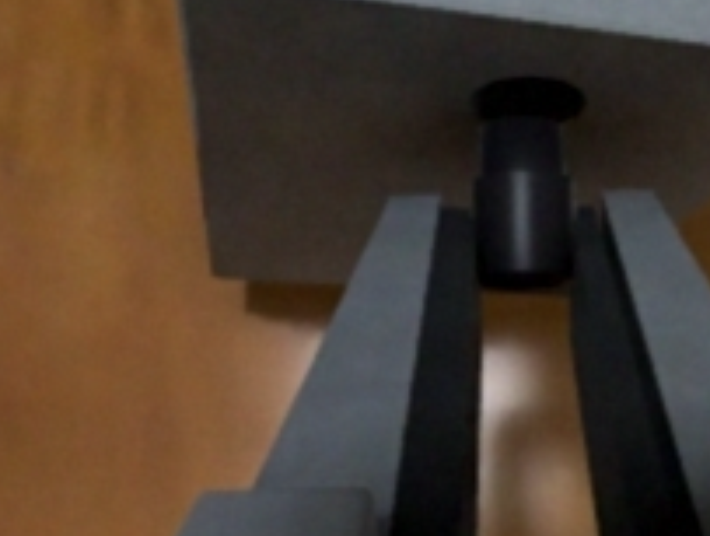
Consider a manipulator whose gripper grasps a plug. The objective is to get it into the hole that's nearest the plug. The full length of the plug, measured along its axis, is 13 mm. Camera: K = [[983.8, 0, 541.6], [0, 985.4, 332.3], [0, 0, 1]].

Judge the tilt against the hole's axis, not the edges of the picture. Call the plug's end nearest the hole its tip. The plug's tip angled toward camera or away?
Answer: toward

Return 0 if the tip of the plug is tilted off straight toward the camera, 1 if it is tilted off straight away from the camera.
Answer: 0

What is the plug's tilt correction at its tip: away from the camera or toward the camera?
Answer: The tip needs 6° away from the camera.
